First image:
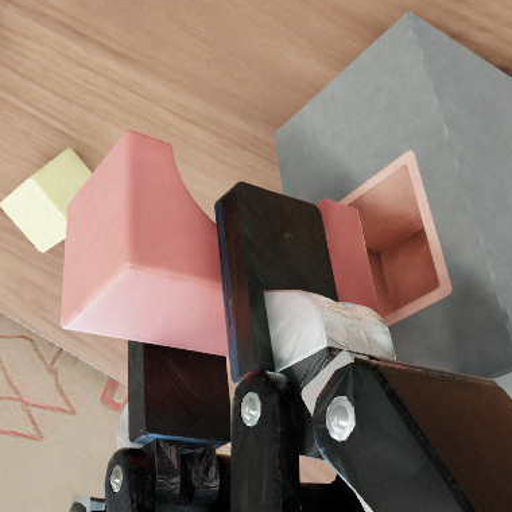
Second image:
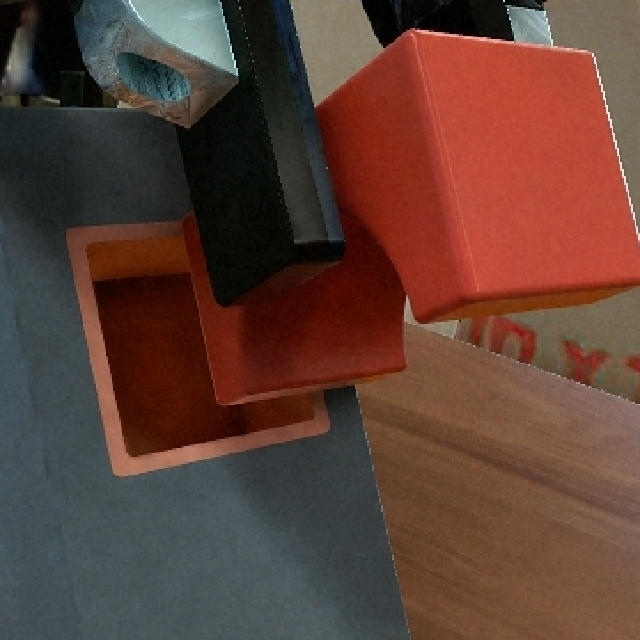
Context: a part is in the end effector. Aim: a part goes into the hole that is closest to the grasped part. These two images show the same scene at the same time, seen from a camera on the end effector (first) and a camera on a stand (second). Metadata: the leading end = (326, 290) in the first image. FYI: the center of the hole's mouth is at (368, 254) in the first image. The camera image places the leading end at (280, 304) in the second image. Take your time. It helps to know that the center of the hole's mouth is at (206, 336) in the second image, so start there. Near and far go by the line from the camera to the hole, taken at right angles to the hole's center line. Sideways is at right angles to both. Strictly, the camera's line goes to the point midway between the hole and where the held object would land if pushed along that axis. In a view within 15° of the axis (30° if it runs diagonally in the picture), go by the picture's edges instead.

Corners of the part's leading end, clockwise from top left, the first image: (281, 262), (359, 207), (384, 325), (295, 369)
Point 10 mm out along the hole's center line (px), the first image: (336, 243)
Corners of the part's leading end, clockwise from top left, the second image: (177, 218), (337, 214), (373, 383), (215, 407)
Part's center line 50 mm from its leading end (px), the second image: (483, 195)
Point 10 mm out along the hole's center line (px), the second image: (234, 321)
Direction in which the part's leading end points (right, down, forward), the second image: [-0.58, 0.21, 0.79]
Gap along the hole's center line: 1 mm
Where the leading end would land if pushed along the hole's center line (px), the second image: (276, 306)
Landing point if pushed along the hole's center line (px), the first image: (331, 291)

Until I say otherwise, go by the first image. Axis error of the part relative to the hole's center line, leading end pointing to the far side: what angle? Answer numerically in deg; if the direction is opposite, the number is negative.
0

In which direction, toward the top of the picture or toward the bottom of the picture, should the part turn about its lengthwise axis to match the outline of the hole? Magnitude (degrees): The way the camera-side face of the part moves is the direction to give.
Up, 1°

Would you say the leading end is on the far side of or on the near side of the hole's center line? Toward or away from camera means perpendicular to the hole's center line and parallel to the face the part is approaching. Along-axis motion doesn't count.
Far side

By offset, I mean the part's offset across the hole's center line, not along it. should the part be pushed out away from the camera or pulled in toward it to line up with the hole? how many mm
pulled in toward the camera, 8 mm

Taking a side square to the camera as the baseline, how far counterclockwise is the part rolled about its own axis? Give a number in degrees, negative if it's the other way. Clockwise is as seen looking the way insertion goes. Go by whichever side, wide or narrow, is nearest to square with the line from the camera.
34

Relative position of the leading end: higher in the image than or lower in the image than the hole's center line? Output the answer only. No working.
Lower

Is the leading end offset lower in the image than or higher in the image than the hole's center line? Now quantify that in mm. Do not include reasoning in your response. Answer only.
Lower, 11 mm

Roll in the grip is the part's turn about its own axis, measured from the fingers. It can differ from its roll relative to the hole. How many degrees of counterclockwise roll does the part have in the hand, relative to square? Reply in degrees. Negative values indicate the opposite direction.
-1

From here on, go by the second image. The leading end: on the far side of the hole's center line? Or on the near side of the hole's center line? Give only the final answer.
Far side
